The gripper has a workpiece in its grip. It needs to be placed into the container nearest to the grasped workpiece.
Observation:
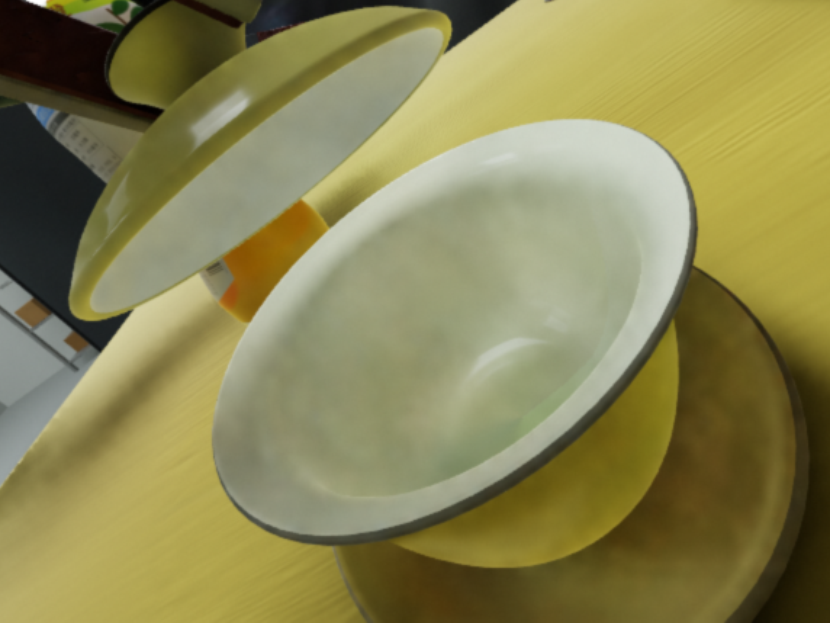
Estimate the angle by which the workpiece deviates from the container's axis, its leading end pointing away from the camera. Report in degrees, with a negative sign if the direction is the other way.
-19
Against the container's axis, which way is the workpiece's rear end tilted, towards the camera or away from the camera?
away
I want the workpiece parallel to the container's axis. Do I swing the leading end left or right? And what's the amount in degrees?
1° left
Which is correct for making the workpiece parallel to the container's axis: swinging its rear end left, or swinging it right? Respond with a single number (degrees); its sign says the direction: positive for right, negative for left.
1
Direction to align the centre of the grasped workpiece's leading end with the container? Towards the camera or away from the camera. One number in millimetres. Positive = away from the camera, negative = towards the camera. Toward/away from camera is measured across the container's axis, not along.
-4.7
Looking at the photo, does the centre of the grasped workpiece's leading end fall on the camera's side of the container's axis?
no
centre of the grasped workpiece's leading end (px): [289, 179]
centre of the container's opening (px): [405, 262]
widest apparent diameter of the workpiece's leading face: 478 px
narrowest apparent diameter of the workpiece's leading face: 88 px
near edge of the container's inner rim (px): [558, 423]
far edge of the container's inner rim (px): [355, 210]
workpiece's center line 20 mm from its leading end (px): [218, 93]
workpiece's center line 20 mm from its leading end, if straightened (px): [213, 85]
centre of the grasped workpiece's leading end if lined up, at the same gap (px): [325, 157]
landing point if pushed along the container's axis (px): [369, 277]
